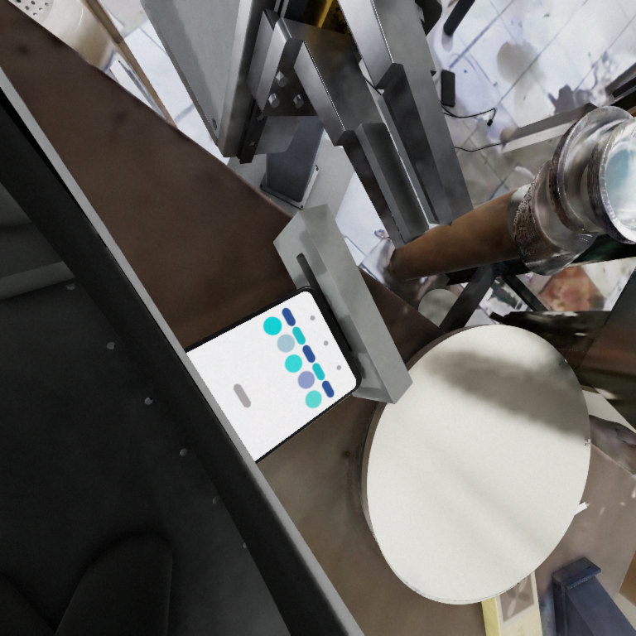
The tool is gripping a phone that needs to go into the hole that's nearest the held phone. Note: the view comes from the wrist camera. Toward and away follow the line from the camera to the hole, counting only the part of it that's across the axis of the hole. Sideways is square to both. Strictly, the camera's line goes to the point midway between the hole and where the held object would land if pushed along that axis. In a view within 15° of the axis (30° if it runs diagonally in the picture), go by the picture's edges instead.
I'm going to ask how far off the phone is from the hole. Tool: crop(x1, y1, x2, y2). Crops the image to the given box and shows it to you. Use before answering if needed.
crop(170, 190, 400, 420)
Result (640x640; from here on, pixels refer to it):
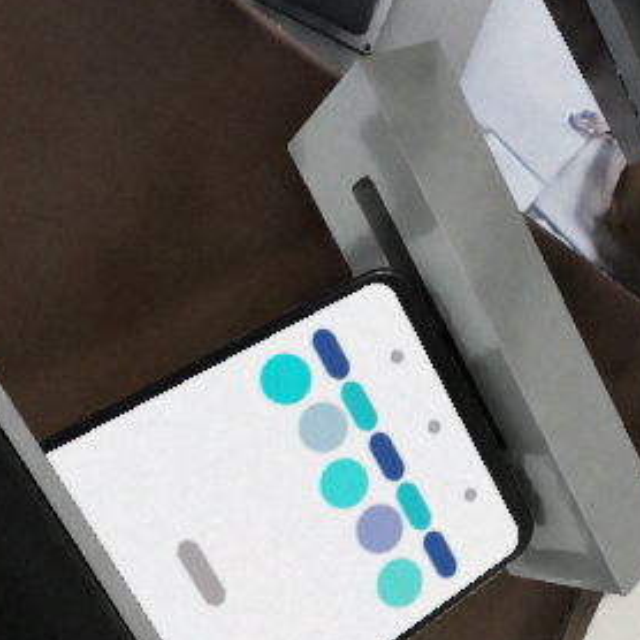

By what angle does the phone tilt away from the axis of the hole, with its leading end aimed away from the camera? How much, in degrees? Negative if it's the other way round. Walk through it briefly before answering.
If it were straight, the phone would be seen about 55° from end-on
It's seen about 70° from end-on
Its tail end leans 70 - 55 = 15° further from the camera, so its leading end points nearer to the camera
=> -15

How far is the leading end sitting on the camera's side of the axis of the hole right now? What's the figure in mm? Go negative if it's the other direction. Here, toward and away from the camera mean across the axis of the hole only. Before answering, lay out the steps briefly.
Leading end at [470, 400], hole at [433, 325]
Gap along the axis ≈ 3.6 mm
Pushed straight in, it lands at [480, 393]
Its miss has a component of 2.1 px nearer to the camera
Scale that way ≈ 2.39 px/mm
Offset = 2.1 / 2.39 = 0.9 mm
=> 0.9

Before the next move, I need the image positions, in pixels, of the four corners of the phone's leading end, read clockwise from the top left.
[399, 275], [409, 269], [541, 523], [524, 517]

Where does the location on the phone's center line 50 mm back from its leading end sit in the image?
[287, 514]

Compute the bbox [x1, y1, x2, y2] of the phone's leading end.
[399, 269, 541, 523]

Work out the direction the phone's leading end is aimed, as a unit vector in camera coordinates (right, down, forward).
[0.82, -0.48, 0.30]

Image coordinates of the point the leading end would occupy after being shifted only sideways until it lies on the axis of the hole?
[423, 331]
